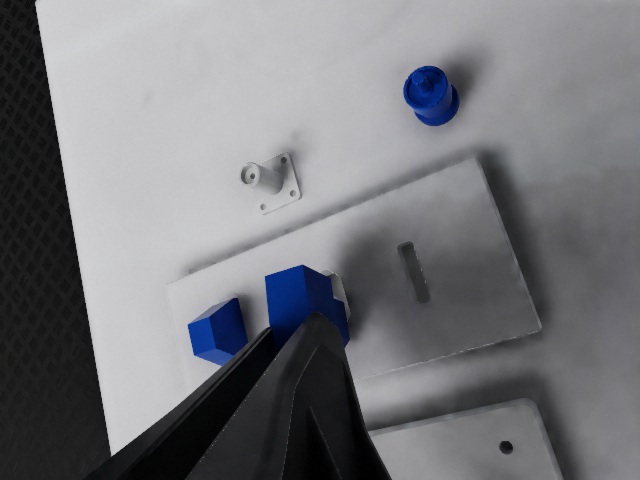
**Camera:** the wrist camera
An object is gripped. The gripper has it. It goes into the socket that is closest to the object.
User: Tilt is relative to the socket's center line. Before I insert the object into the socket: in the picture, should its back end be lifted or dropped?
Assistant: Dropped
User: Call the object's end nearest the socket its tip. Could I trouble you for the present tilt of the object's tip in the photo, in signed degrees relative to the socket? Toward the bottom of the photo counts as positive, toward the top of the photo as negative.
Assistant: +11.1°
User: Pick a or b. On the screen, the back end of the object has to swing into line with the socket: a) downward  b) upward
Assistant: a
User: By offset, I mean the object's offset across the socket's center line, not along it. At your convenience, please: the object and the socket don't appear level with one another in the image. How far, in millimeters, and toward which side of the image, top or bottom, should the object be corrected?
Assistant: Toward the top, 7.2 mm
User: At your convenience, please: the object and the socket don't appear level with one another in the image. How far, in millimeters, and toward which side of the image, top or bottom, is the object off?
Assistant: Toward the bottom, 7.2 mm
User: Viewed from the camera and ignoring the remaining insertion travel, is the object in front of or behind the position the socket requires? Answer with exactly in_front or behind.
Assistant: in_front
